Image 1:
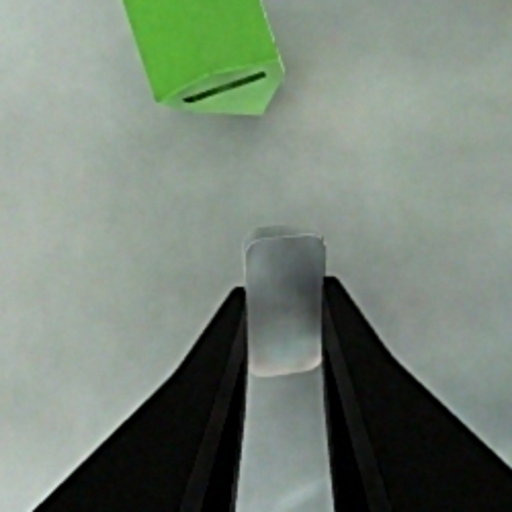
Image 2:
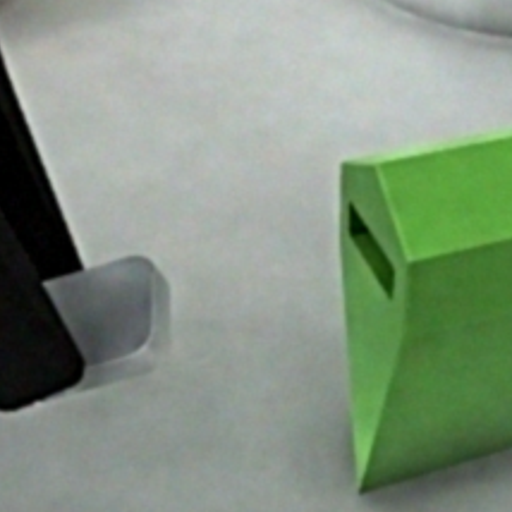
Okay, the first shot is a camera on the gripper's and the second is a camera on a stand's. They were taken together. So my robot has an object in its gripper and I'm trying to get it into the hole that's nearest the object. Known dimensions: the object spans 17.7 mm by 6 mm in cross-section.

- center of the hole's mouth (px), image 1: (225, 87)
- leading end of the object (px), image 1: (283, 230)
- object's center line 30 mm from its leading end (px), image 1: (284, 344)
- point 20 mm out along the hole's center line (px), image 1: (254, 175)
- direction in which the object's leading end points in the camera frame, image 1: [0.01, -0.95, -0.32]
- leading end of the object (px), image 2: (163, 307)
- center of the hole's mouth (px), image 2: (370, 250)
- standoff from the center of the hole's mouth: 33.0 mm
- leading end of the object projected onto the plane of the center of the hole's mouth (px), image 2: (375, 258)
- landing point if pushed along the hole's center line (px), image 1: (235, 84)
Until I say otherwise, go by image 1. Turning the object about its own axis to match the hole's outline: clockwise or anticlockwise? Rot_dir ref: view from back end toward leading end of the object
anticlockwise
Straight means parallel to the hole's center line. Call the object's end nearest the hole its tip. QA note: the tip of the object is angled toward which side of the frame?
Right
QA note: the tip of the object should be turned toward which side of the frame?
Left
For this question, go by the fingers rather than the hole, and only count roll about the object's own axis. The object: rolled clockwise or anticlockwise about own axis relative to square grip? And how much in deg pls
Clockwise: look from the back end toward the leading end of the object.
clockwise, 10 deg
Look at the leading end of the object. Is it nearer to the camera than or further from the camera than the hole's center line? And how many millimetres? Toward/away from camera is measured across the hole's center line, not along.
nearer, 0.4 mm
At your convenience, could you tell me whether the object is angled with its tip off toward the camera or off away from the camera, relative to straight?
Toward
